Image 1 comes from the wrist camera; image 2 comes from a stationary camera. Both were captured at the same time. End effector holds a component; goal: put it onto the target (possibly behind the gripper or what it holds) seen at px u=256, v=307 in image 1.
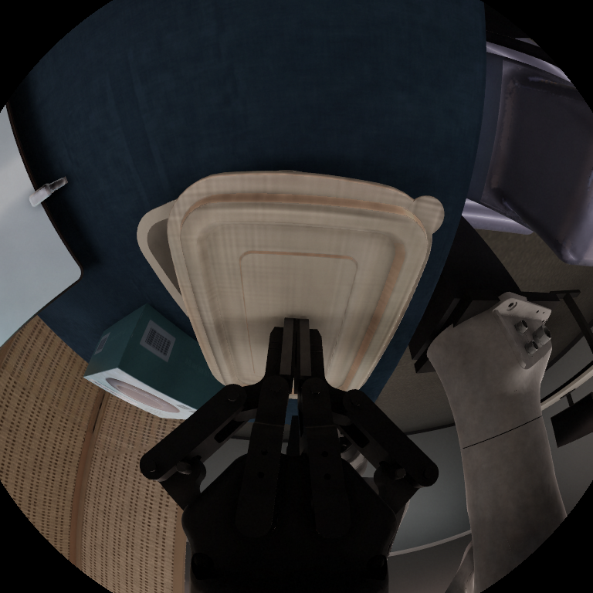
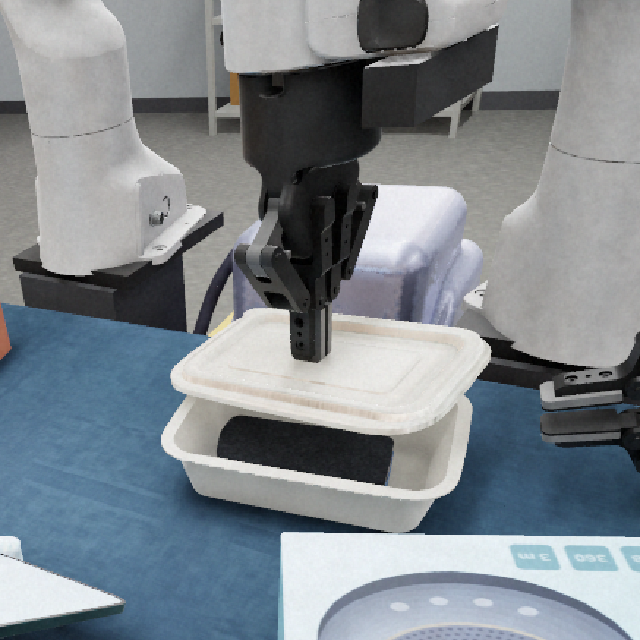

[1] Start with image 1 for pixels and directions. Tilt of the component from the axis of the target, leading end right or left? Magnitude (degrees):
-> 1° right

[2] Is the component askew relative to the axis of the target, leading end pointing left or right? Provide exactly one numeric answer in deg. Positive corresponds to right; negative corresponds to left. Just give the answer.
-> +1

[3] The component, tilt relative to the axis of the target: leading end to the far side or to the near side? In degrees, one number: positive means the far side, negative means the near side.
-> +5

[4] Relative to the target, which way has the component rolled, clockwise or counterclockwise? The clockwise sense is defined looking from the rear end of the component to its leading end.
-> clockwise

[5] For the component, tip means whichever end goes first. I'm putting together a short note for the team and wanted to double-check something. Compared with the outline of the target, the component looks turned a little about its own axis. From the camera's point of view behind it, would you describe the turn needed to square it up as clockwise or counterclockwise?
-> Counterclockwise

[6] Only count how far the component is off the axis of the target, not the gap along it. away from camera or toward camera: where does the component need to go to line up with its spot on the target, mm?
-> away from camera, 13.2 mm

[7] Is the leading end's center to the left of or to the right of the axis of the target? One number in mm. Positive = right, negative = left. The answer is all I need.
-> +25.4

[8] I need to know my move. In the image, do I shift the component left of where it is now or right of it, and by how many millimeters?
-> Left of it, 25.4 mm
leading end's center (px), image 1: [292, 329]
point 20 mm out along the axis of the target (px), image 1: [252, 329]
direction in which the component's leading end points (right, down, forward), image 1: [0.03, -0.66, 0.75]
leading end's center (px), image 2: [320, 365]
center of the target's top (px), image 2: [313, 421]
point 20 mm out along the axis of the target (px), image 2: [314, 395]
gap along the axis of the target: 25.1 mm
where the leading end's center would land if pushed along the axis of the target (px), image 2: [318, 398]
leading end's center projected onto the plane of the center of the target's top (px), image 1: [294, 299]

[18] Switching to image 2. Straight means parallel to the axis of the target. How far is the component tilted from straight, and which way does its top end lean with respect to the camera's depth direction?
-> 2 degrees, top end away from the camera

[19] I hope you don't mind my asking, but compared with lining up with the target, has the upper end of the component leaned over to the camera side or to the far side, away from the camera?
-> Far side
